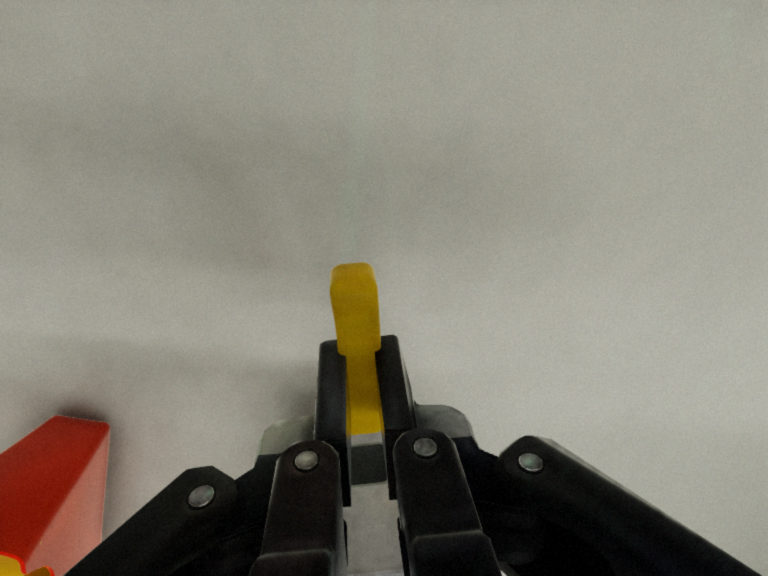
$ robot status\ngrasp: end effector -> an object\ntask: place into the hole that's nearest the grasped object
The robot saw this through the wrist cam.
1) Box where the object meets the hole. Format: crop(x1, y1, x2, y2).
crop(230, 250, 550, 570)
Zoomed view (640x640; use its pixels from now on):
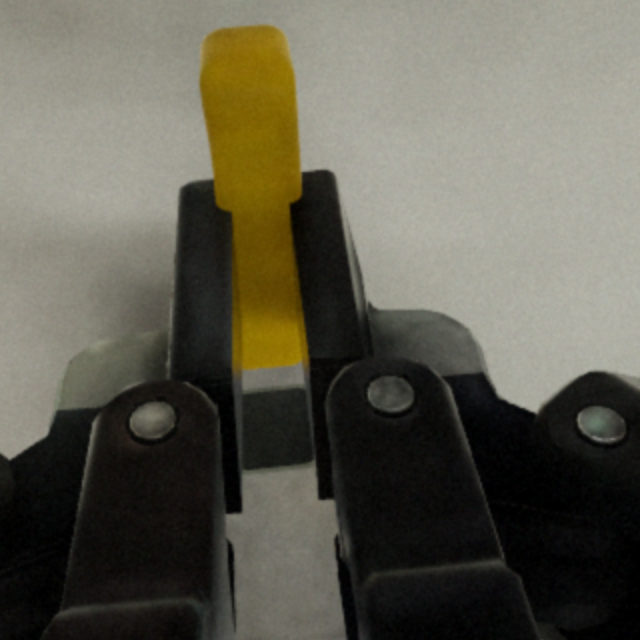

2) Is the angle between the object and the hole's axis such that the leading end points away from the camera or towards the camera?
away

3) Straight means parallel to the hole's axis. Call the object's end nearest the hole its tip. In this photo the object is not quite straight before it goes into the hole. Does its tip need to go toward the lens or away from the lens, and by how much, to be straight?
Toward the lens, 3°

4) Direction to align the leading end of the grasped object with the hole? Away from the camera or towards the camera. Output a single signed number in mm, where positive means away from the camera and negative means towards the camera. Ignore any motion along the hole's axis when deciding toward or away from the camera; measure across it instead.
6

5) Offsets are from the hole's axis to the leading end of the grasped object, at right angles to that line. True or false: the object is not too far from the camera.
True

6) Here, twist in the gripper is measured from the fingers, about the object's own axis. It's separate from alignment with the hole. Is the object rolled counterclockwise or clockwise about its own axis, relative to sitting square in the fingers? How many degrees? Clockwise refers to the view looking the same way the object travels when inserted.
2° clockwise

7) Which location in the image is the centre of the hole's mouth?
(273, 427)

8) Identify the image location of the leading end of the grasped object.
(269, 344)

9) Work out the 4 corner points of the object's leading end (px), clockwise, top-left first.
(235, 318), (301, 313), (305, 372), (235, 378)

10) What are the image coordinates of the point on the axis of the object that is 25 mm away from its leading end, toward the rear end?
(257, 215)

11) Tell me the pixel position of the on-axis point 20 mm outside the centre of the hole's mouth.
(268, 338)

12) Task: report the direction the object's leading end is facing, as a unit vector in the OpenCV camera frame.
[0.04, 0.84, 0.54]

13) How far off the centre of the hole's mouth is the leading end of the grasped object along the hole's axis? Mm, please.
25 mm

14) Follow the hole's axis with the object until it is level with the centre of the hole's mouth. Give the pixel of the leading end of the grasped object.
(276, 457)
